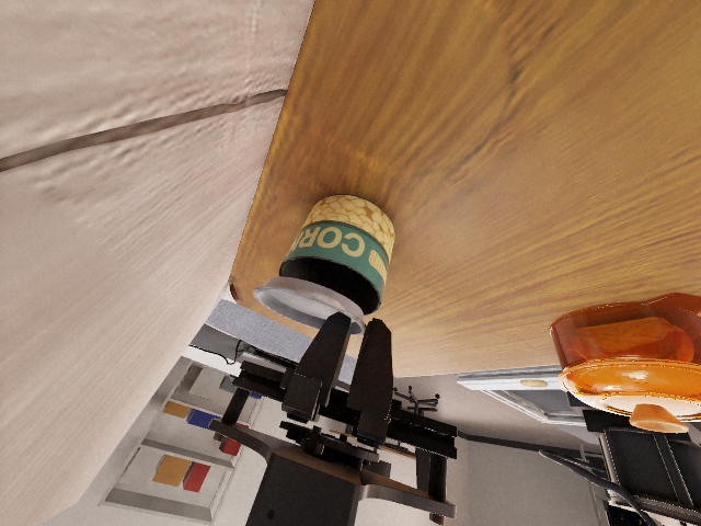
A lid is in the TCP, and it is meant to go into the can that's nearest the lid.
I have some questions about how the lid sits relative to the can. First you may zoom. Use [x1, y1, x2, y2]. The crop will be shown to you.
[200, 150, 400, 350]
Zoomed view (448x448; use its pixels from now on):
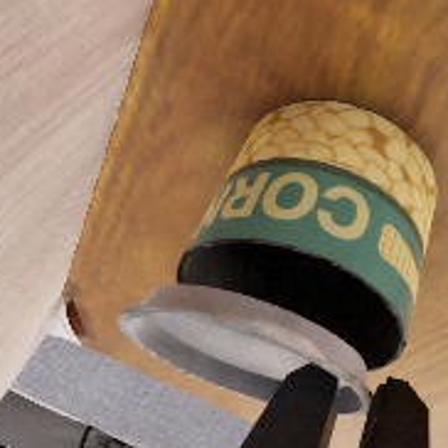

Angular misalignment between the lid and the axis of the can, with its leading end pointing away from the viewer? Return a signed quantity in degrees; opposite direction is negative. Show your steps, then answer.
If it were straight, the lid would be seen about 65° from end-on
It's seen about 74° from end-on
Its rear end leans 74 - 65 = 9° away from the viewer, so its leading end points toward the viewer
So: -9

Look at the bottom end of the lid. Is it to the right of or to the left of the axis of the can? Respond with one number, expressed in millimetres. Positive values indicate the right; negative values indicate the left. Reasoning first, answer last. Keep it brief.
Leading end at (257, 340), can at (288, 316)
Gap along the axis ≈ 10.0 mm
Pushed straight in, it lands at (269, 308)
Its miss has a component of 20.6 px to the left
Scale that way ≈ 3.68 px/mm
Offset = 20.6 / 3.68 = 5.6 mm
So: -5.6

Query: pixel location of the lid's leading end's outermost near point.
(269, 302)

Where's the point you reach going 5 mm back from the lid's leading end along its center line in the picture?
(250, 358)

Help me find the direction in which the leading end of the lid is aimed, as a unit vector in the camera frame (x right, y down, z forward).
[0.28, -0.84, 0.46]

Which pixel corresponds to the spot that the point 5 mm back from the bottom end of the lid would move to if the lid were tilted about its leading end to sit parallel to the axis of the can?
(250, 357)

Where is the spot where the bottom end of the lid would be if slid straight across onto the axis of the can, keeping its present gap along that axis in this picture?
(276, 348)
